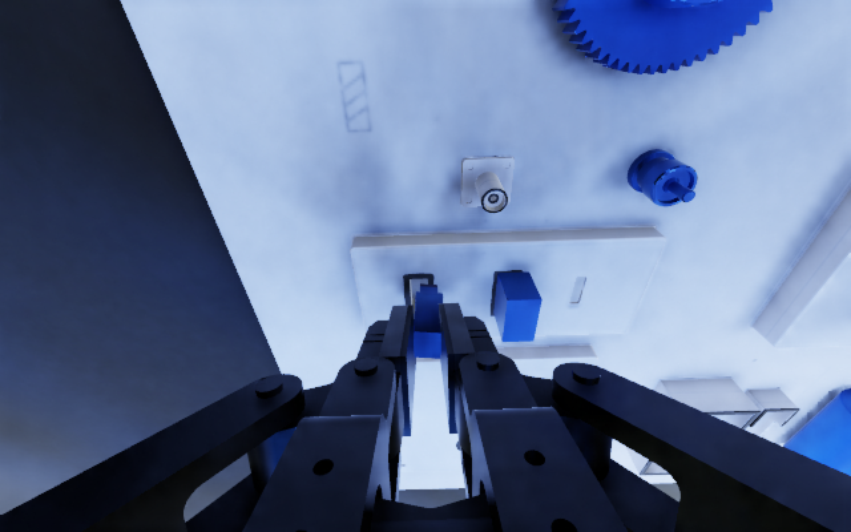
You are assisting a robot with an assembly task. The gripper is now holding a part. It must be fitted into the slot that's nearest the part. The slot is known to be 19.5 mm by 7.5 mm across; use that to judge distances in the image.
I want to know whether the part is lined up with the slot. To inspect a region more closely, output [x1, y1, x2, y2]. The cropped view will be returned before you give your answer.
[340, 230, 500, 390]
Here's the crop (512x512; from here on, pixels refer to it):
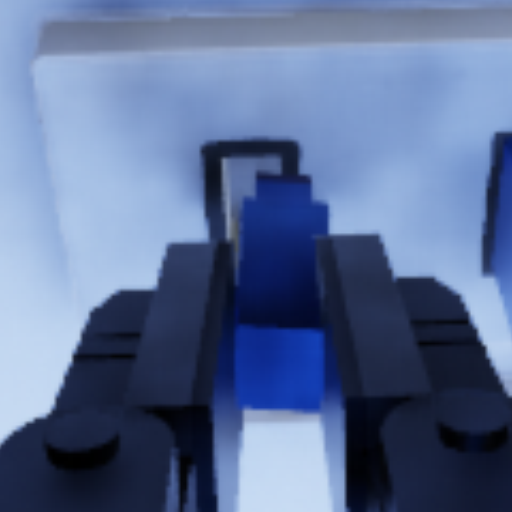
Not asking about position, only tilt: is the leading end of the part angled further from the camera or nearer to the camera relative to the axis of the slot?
further
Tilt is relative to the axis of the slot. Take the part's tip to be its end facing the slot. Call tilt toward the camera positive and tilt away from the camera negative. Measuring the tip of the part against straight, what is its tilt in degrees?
-13°
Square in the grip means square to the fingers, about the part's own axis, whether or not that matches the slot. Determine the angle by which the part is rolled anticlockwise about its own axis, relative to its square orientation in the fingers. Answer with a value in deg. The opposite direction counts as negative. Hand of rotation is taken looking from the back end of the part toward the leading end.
-6
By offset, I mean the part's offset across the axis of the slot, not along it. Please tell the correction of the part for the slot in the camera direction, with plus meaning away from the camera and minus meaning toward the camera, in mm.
+2 mm
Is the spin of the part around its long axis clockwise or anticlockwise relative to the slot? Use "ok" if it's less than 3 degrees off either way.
clockwise
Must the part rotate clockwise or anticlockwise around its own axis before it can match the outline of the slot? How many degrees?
6 degrees anticlockwise
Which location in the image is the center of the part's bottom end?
(278, 242)
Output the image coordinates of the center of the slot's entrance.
(254, 217)
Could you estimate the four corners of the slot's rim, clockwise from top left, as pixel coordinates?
(220, 157), (281, 155), (285, 272), (229, 273)
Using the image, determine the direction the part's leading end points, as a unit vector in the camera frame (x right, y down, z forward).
[0.00, -0.38, 0.93]
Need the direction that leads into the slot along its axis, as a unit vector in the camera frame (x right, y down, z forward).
[-0.01, -0.57, 0.82]
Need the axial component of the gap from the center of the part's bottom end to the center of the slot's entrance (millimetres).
7
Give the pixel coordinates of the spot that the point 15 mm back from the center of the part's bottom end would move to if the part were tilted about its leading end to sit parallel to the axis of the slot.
(279, 334)
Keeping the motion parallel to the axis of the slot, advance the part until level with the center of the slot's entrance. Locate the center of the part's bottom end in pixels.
(277, 204)
